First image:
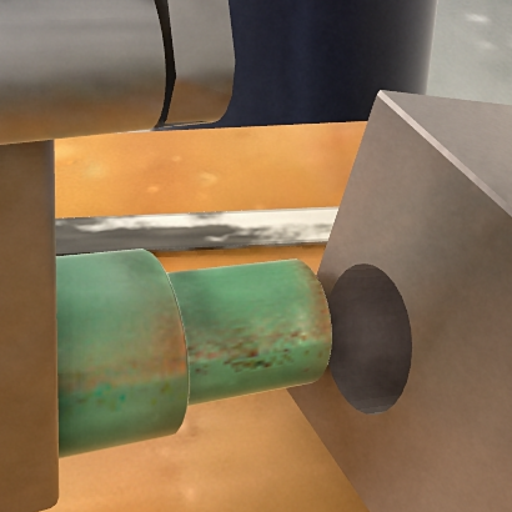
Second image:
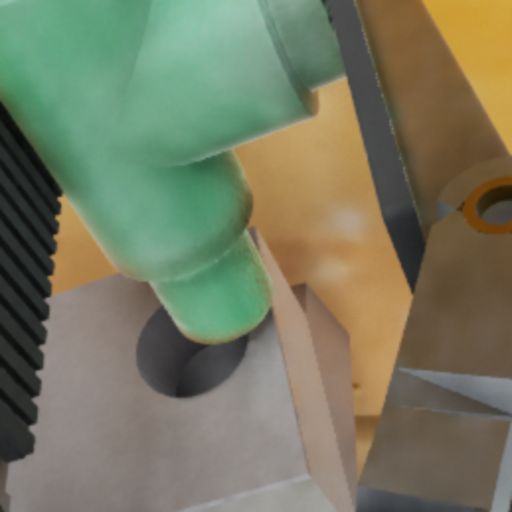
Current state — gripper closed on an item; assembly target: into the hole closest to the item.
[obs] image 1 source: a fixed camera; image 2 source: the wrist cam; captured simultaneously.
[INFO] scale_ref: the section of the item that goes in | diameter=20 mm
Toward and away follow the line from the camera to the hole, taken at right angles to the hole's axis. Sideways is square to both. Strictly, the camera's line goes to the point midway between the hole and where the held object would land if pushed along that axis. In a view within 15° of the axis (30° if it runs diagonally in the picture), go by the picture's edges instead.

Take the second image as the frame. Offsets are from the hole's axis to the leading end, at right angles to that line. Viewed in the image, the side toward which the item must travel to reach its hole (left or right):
Left

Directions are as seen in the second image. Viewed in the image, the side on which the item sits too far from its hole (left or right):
Right

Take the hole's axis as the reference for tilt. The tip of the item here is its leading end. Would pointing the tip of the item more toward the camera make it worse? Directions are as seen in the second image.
Yes

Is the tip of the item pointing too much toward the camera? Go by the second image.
Yes
